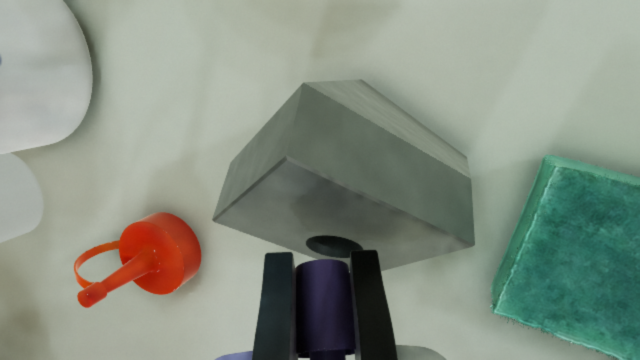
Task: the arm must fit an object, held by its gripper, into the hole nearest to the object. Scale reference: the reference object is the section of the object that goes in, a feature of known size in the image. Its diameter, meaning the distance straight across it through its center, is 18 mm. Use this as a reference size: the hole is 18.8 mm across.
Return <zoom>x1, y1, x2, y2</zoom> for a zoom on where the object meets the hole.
<zoom>190, 110, 440, 360</zoom>
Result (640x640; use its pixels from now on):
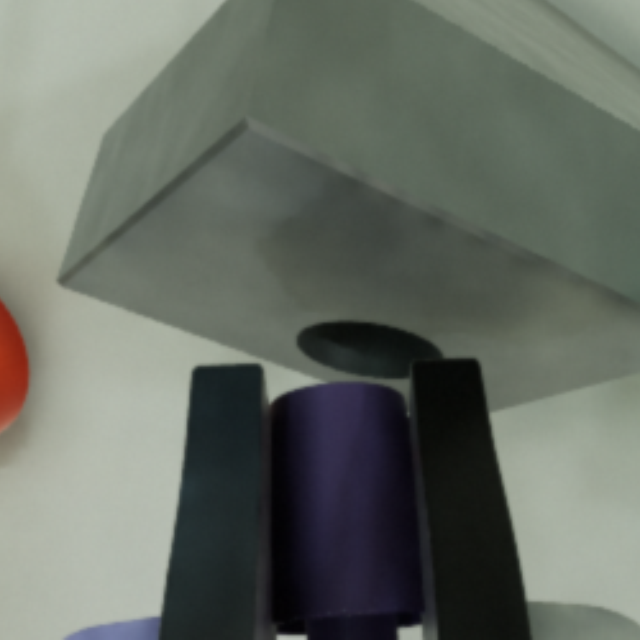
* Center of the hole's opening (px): (369, 351)
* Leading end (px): (336, 402)
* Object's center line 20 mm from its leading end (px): (349, 593)
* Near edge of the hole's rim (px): (374, 323)
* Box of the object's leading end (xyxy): [267, 380, 405, 422]
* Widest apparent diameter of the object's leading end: 138 px
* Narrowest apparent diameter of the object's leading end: 42 px
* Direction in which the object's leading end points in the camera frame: [-0.06, -0.86, 0.50]
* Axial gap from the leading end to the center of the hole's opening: 10 mm
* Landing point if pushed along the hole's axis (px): (349, 319)
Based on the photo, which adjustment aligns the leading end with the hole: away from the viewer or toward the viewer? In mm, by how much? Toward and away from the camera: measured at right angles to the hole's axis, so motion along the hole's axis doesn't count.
Away, 9 mm
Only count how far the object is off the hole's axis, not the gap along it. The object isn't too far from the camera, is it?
No, it isn't.
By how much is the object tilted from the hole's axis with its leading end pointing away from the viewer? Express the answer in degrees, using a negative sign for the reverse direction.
0
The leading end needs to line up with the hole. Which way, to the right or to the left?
Right
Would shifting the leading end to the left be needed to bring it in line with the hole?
No
